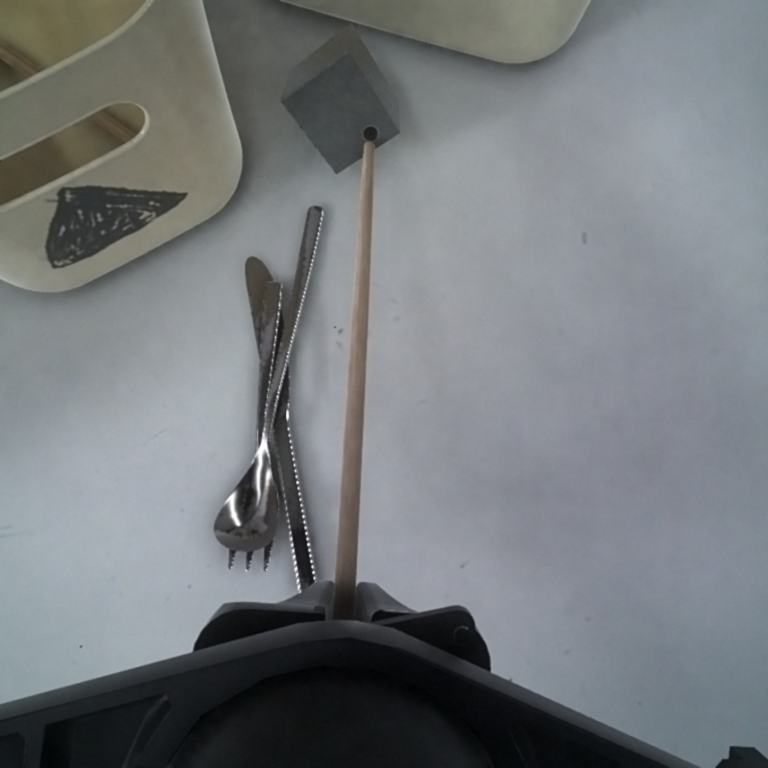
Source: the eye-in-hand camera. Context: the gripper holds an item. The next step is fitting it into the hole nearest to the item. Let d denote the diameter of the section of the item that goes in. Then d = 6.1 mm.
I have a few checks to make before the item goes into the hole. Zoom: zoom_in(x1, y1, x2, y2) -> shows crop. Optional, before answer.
zoom_in(320, 90, 420, 190)
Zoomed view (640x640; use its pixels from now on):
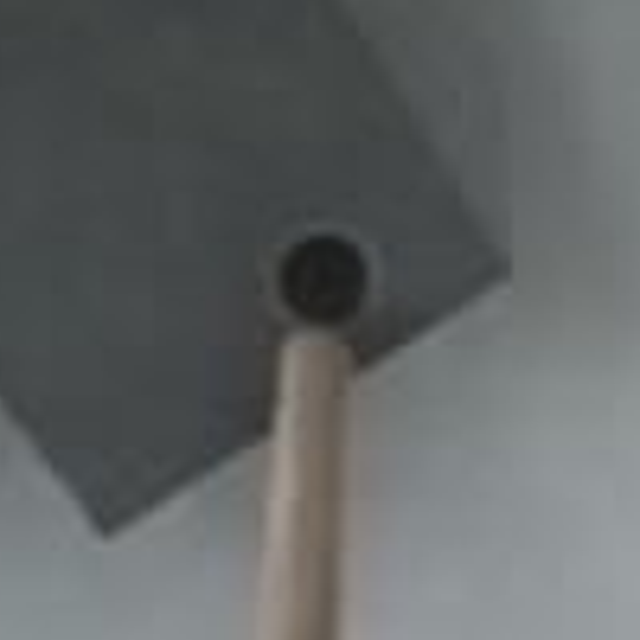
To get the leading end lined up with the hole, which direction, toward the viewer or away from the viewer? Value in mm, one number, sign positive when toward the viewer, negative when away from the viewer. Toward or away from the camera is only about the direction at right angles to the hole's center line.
4
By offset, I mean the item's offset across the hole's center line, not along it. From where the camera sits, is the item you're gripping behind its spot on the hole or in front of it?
Behind
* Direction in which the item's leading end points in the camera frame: [0.03, -0.88, 0.47]
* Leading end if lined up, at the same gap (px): (323, 302)
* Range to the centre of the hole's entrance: 30.9 cm
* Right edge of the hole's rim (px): (372, 283)
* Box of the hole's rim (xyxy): [276, 232, 371, 328]
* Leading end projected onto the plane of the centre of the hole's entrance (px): (318, 329)
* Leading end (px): (317, 351)
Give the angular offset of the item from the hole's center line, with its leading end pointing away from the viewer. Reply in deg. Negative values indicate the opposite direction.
-13
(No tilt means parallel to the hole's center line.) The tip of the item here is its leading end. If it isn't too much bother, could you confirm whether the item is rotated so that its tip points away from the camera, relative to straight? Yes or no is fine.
No
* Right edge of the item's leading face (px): (352, 353)
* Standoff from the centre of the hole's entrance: 4 mm
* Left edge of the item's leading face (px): (282, 349)
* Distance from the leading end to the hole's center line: 4 mm
